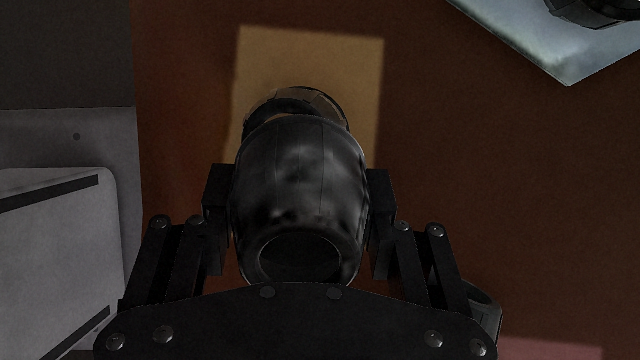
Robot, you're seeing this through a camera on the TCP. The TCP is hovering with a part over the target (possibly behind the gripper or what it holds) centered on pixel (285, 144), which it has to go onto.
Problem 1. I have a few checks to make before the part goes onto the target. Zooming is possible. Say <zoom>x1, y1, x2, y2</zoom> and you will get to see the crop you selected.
<zoom>180, 80, 420, 320</zoom>
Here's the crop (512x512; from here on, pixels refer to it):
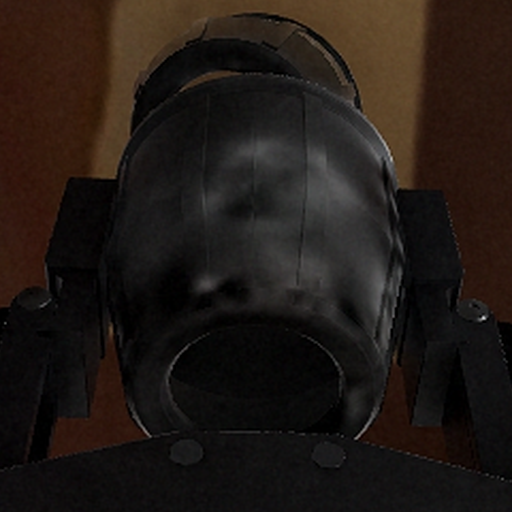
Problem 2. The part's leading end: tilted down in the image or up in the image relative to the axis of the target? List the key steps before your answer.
Leading end at (257, 196)
30 mm back along its center line: (255, 315)
If it were straight, that would be at (230, 224)
The difference has a component of 95.9 px down in the image
At about 6.95 px/mm, that's 95.9 / 6.95 = 13.8 mm
Its tail end leans asin(13.8 / 30) = 27° that way, so its leading end points up in the image
Answer: up
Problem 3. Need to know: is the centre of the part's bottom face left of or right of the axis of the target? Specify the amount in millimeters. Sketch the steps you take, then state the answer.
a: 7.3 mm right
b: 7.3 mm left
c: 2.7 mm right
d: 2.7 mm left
Leading end at (257, 196), target at (224, 136)
Gap along the axis ≈ 12.5 mm
Pushed straight on, it lands at (265, 187)
Its miss has a component of 40.7 px right
Scale that way ≈ 5.59 px/mm
Offset = 40.7 / 5.59 = 7.3 mm
Answer: a
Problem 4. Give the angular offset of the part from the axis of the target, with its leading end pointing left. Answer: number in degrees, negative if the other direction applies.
+6
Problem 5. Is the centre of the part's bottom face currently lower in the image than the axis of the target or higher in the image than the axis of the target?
lower
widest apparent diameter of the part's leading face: 281 px
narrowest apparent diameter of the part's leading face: 230 px
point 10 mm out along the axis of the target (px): (215, 140)
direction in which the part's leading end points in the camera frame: [-0.02, -0.58, 0.81]
